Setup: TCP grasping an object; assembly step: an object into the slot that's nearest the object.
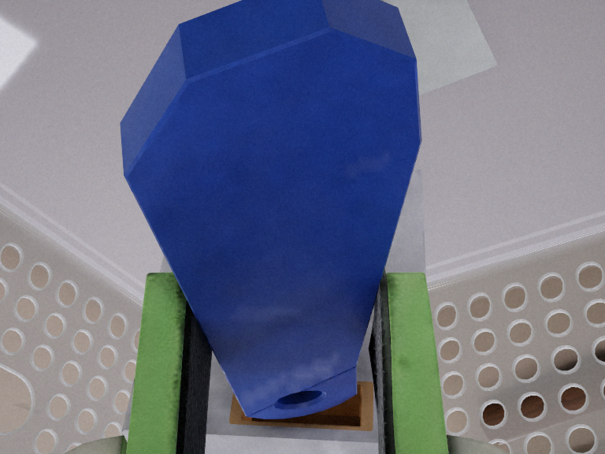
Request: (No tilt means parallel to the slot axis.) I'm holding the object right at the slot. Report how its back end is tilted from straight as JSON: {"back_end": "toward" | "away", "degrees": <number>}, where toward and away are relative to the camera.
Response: {"back_end": "toward", "degrees": 8.4}

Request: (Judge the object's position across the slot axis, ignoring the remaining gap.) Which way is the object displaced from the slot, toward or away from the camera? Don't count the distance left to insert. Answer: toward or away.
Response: toward

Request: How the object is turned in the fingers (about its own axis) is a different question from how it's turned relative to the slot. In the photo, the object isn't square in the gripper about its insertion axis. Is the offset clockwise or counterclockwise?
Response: Counterclockwise

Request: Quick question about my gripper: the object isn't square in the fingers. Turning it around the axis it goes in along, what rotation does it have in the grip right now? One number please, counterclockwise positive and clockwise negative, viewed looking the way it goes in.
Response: 10.2°

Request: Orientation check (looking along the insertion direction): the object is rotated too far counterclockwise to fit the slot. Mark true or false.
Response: True

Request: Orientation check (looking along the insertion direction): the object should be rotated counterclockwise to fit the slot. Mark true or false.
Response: False
